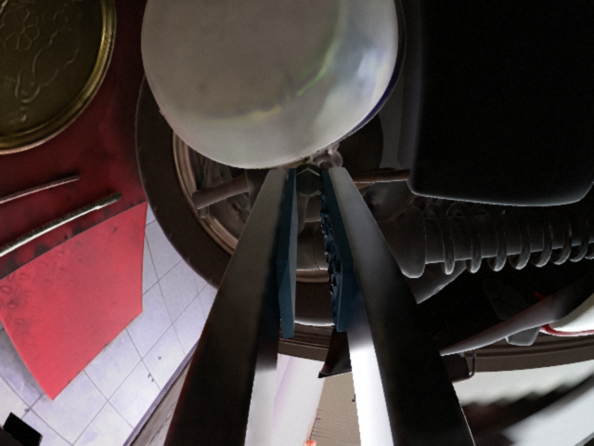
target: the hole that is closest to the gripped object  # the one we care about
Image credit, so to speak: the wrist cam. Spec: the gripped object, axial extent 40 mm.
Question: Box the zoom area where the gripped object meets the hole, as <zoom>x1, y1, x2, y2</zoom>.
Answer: <zoom>270, 120, 370, 220</zoom>
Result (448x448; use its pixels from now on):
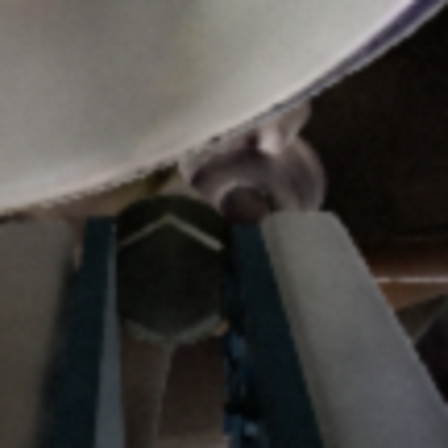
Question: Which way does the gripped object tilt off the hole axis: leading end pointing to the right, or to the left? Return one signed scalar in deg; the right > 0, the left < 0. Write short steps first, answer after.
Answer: Leading end at [180, 211]
30 mm back along its center line: [172, 260]
If it were straight, that would be at [106, 272]
The difference has a component of 63.9 px to the right
At about 11.78 px/mm, that's 63.9 / 11.78 = 5.4 mm
Its back end leans asin(5.4 / 30) = 10° that way, so its leading end points to the left
Final answer: -10
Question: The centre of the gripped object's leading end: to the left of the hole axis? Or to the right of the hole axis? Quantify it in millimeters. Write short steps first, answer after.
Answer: Leading end at [180, 211], hole at [242, 210]
Gap along the axis ≈ 20.8 mm
Pushed straight in, it lands at [215, 183]
Its miss has a component of 28.3 px to the left
Scale that way ≈ 8.09 px/mm
Offset = 28.3 / 8.09 = 3.5 mm
Final answer: 3.5 mm left
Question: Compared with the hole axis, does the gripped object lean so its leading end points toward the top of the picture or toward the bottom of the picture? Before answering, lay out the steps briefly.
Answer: Leading end at [180, 211]
30 mm back along its center line: [172, 260]
If it were straight, that would be at [106, 272]
The difference has a component of 15.0 px toward the top of the picture
At about 11.76 px/mm, that's 15.0 / 11.76 = 1.3 mm
Its back end leans asin(1.3 / 30) = 2° that way, so its leading end points toward the bottom of the picture
Final answer: Down
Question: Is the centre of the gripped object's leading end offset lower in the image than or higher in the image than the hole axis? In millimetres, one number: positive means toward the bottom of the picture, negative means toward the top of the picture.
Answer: -3.2
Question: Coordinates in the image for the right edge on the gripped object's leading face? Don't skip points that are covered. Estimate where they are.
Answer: [208, 212]
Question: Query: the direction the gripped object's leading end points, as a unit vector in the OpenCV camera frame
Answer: [0.07, -0.33, 0.94]
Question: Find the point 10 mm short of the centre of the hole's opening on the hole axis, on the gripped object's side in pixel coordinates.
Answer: [229, 224]
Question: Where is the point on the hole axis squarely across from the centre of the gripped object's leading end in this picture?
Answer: [212, 242]
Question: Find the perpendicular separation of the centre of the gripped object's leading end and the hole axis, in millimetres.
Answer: 4.7
